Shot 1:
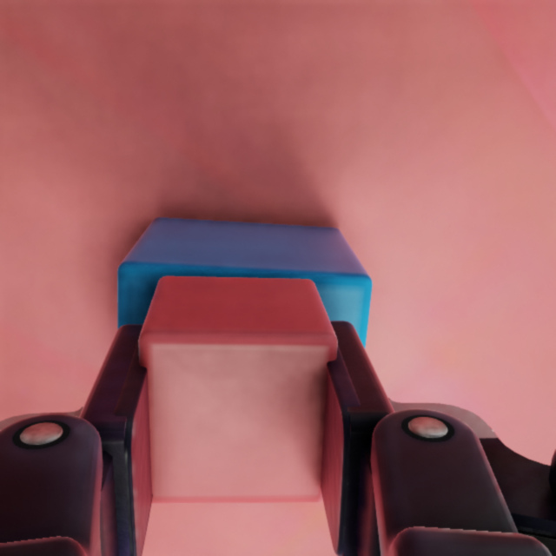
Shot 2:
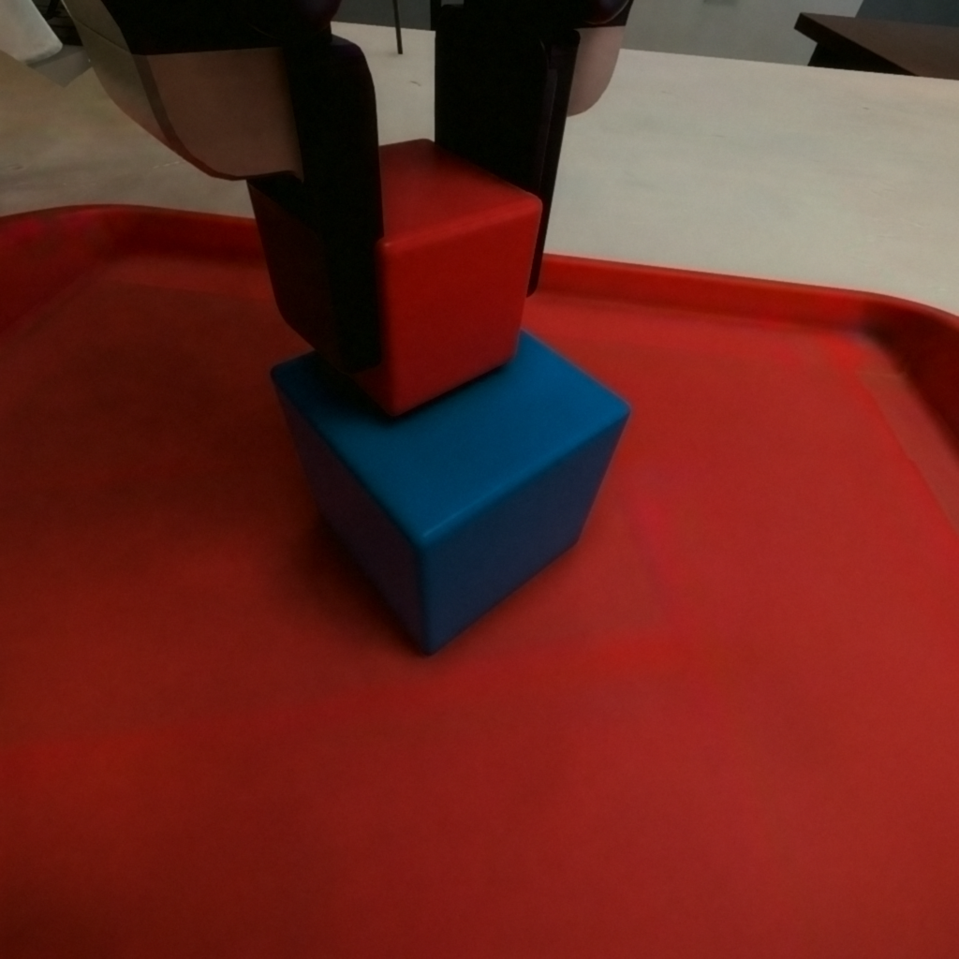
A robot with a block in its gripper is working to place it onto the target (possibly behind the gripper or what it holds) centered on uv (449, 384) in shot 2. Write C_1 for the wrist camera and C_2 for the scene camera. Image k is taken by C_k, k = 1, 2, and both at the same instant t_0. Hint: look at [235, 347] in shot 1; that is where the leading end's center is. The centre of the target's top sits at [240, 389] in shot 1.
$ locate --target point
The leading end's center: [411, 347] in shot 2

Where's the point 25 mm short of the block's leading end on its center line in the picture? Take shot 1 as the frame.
[237, 411]
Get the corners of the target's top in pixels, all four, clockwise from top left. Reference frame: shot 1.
[116, 264], [374, 278], [349, 499], [116, 492]
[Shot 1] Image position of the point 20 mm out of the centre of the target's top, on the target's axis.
[238, 441]
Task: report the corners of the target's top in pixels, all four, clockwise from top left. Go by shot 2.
[264, 364], [468, 286], [636, 404], [419, 545]
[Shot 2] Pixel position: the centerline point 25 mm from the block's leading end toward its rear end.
[409, 210]
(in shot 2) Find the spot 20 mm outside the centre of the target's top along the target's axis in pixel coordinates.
[451, 284]
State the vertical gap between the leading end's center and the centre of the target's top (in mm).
2.6 mm
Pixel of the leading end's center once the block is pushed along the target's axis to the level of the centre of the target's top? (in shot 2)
[411, 359]
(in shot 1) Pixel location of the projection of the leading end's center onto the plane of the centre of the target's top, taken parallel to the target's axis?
[235, 341]
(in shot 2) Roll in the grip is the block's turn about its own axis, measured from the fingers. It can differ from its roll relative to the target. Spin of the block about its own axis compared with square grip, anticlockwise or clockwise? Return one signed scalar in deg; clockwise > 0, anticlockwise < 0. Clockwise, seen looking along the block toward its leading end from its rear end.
1
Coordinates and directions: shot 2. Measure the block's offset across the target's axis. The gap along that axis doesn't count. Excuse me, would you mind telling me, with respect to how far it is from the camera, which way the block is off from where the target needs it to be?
Too far from the camera
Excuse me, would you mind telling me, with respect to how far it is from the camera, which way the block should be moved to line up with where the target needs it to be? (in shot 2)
Nearer the camera
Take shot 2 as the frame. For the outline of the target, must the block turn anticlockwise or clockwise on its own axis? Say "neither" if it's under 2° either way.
neither
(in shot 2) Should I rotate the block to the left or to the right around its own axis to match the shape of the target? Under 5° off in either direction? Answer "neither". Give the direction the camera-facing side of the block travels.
neither
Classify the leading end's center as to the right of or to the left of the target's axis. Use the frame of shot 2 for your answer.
left
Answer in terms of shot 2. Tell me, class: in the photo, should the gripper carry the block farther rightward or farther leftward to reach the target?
It should carry it farther rightward.
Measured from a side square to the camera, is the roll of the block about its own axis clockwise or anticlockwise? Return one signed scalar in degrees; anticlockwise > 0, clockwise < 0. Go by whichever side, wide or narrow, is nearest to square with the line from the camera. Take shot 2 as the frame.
36
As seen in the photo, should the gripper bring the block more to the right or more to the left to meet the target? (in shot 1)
It should bring it more to the right.
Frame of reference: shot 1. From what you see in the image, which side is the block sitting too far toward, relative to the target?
The left
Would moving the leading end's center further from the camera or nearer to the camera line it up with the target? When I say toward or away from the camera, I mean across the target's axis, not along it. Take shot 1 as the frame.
further
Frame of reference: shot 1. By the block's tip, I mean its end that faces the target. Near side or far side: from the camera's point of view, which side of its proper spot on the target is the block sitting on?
Near side
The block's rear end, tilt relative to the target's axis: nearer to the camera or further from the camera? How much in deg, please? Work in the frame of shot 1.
further, 1°
